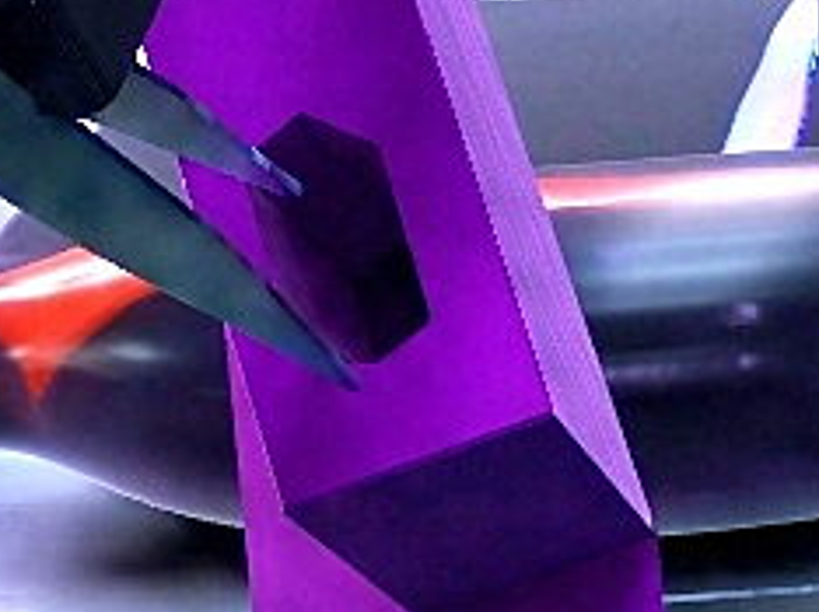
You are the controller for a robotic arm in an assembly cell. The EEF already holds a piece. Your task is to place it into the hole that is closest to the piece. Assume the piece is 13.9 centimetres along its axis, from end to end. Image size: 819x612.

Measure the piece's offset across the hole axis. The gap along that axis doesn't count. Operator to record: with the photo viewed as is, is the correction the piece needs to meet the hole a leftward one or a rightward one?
Leftward
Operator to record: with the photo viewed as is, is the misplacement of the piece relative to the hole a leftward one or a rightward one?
Rightward
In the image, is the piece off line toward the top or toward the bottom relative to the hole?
Toward the bottom
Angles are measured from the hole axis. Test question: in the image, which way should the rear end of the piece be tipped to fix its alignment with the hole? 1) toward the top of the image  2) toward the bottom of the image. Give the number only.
1
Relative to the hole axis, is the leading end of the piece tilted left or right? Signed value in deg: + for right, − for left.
-1
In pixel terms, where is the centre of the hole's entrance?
[334, 238]
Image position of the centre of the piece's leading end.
[326, 287]
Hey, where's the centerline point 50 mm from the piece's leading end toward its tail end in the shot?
[125, 160]
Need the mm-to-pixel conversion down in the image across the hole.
14.3
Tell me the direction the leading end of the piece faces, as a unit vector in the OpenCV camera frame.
[0.21, 0.24, 0.95]
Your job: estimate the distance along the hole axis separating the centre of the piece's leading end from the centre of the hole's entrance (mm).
10.1 mm
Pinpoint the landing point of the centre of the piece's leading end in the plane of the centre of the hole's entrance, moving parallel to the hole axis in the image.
[361, 323]
